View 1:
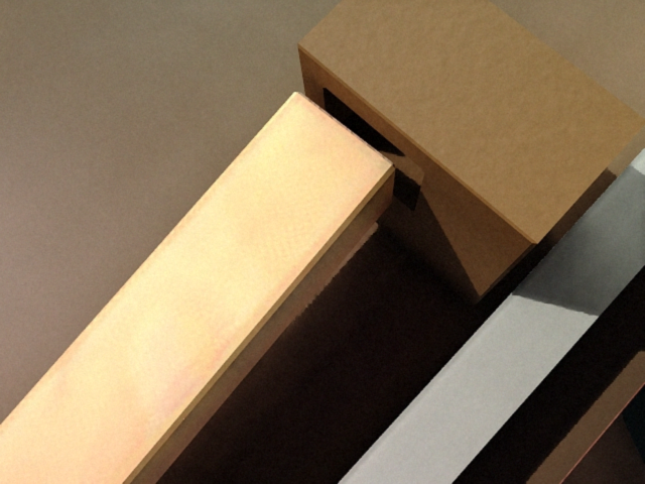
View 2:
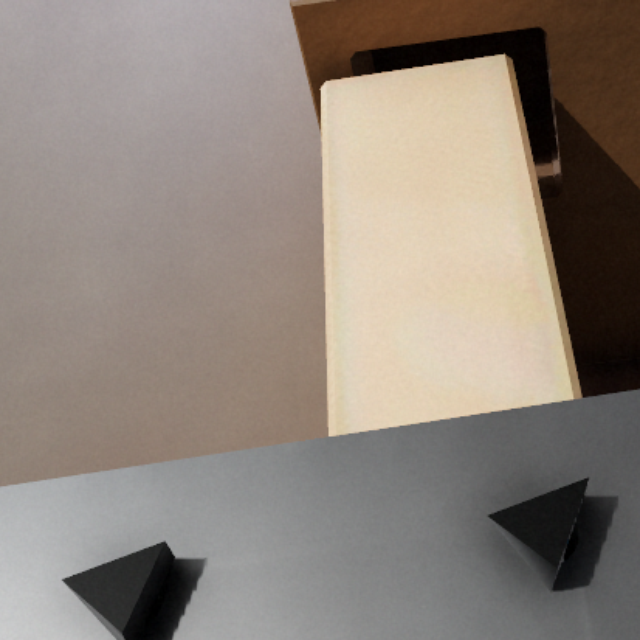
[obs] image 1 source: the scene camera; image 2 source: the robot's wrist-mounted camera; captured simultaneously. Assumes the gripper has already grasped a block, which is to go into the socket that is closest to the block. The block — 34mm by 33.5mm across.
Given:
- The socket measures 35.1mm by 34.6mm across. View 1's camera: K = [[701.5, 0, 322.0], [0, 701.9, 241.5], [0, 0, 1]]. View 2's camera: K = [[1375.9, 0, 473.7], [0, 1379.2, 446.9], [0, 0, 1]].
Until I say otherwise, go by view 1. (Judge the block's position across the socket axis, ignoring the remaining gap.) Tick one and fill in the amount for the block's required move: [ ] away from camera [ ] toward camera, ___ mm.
Toward camera, 3.1 mm
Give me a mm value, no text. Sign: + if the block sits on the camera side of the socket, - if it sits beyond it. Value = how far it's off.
-3.1
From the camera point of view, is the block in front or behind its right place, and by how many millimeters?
Behind, 3.1 mm
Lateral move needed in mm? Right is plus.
5.6 mm
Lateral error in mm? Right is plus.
-5.6 mm
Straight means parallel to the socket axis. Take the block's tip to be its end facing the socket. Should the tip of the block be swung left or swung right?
It should be swung right.
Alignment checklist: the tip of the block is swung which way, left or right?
left
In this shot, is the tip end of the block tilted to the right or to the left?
It's tilted to the left.
